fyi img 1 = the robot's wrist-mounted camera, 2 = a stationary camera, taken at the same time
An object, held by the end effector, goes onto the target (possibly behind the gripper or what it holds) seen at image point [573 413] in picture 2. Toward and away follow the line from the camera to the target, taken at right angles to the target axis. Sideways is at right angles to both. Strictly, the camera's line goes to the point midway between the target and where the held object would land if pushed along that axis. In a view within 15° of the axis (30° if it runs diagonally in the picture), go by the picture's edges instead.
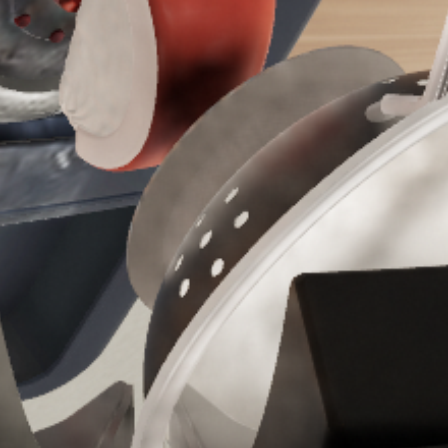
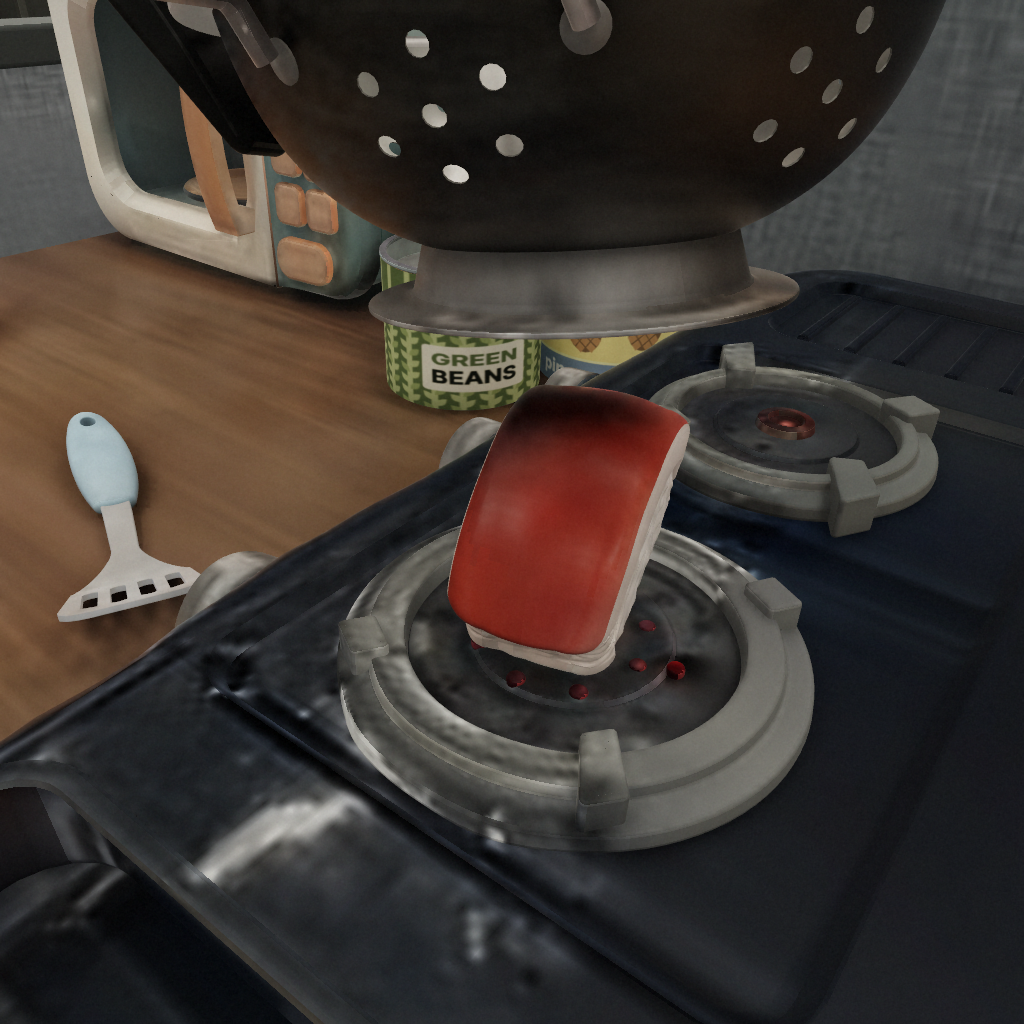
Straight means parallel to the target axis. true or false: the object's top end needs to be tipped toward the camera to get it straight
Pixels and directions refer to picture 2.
true
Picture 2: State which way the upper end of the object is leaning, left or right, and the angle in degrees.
Left, 5.2 degrees
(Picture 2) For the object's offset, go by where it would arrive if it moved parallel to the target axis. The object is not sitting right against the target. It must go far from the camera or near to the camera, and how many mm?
Far from the camera, by 4 mm.
